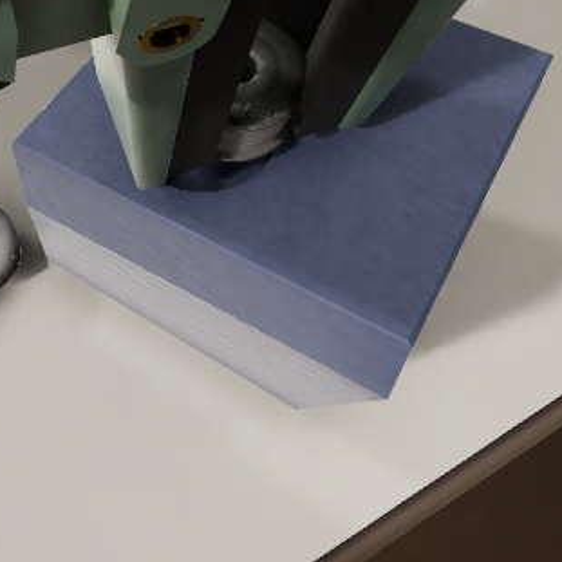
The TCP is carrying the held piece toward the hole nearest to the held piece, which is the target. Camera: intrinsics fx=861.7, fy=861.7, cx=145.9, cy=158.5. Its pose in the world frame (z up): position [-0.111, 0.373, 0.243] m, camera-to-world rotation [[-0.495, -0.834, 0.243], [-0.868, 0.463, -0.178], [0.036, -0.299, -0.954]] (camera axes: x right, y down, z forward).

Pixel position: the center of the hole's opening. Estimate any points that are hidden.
[201, 131]
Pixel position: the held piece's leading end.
[229, 104]
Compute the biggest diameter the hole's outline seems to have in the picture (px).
149
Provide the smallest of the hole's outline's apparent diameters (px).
114
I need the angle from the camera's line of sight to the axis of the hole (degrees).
39.7
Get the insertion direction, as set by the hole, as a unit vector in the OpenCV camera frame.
[0.03, 0.61, 0.79]
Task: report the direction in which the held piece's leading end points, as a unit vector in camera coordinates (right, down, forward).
[-0.02, 0.45, 0.89]
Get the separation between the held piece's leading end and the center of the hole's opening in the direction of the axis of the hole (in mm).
5
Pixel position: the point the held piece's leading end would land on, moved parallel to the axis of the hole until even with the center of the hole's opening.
[228, 122]
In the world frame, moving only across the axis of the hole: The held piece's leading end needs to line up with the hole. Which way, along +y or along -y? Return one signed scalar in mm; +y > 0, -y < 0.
5
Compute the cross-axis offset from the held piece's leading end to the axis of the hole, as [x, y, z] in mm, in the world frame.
[0.7, 5.0, 0.4]
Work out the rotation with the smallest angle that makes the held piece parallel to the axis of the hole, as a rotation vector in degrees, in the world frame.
[3, 11, 0]
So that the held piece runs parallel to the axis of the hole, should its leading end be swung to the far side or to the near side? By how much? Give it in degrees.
11.0 degrees to the near side
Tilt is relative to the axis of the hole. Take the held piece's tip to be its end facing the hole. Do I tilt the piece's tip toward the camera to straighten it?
Yes.
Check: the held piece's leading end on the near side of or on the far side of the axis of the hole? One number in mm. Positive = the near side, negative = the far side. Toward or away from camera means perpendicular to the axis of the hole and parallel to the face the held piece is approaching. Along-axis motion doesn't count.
-2
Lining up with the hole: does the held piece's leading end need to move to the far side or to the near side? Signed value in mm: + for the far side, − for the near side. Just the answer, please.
-2
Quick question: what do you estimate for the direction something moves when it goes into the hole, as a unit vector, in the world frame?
[-0.33, 0.12, -0.93]
